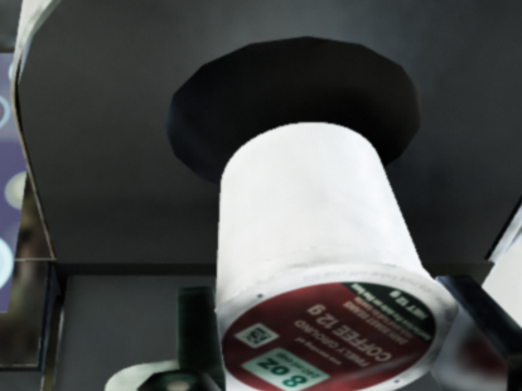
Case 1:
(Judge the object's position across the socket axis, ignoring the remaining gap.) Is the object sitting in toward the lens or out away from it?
out
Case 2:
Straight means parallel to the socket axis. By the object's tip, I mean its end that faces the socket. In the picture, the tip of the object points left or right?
left
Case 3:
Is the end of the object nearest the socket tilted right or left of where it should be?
left
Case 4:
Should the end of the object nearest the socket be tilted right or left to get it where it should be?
right
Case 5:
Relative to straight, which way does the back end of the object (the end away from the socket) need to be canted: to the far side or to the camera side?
Far side
